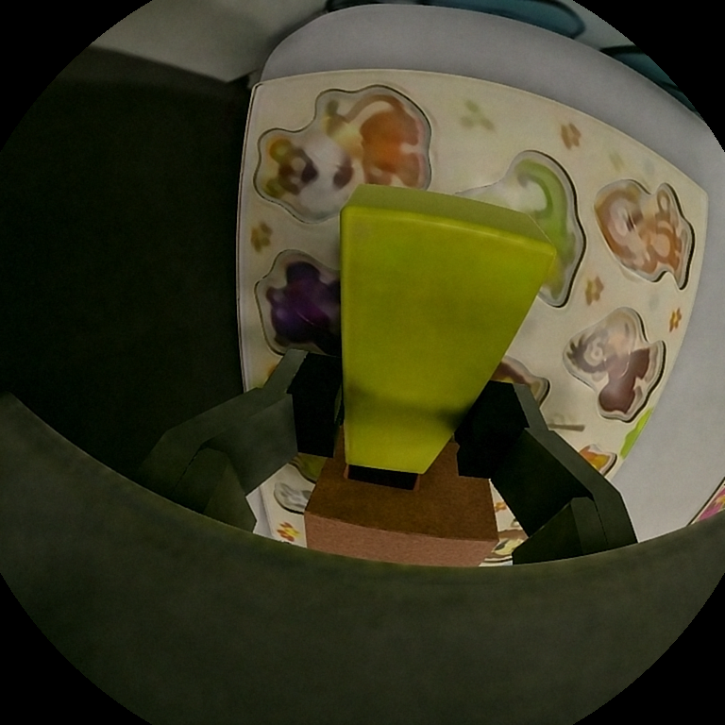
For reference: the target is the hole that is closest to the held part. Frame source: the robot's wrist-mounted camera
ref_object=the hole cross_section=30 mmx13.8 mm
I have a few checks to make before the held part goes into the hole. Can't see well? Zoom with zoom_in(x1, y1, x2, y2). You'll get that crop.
zoom_in(230, 120, 660, 550)
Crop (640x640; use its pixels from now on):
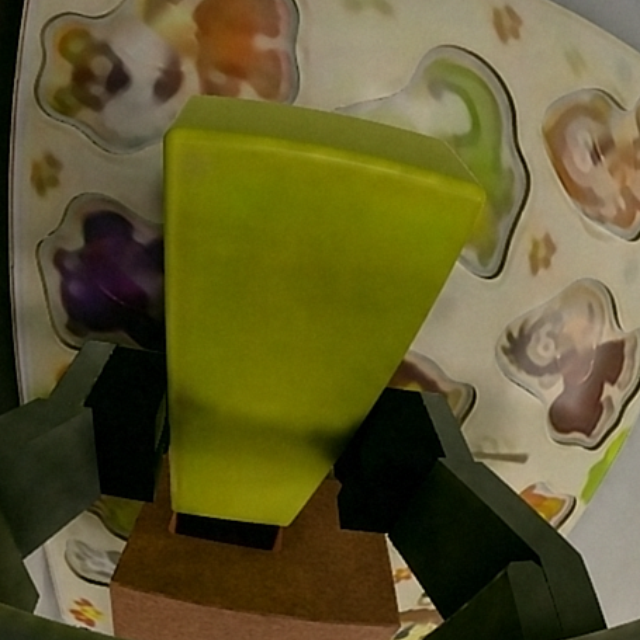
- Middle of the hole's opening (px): (227, 524)
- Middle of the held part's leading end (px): (233, 496)
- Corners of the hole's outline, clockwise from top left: (178, 497), (283, 515), (281, 552), (167, 531)
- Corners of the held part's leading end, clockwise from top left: (179, 465), (291, 480), (289, 528), (170, 512)
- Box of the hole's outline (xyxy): [167, 497, 283, 552]
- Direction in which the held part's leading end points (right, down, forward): [-0.04, 0.63, 0.78]
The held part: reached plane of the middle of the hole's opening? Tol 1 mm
No
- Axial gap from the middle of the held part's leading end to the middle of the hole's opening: 12.0 mm
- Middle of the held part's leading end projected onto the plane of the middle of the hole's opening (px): (226, 528)
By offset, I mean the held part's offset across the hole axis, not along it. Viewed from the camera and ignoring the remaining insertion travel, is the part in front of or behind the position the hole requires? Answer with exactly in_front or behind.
in_front
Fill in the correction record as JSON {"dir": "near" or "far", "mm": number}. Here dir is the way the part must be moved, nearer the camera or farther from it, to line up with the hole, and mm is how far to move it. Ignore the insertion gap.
{"dir": "far", "mm": 1.6}
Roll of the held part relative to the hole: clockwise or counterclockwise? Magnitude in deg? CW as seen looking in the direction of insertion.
Counterclockwise, 4 degrees
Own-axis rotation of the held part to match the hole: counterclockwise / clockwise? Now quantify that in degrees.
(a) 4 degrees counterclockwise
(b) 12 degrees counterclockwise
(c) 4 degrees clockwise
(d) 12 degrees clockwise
c
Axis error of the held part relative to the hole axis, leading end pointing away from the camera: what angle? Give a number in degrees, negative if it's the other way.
26
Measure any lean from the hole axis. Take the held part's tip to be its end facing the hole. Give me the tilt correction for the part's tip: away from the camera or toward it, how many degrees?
Toward the camera, 26°
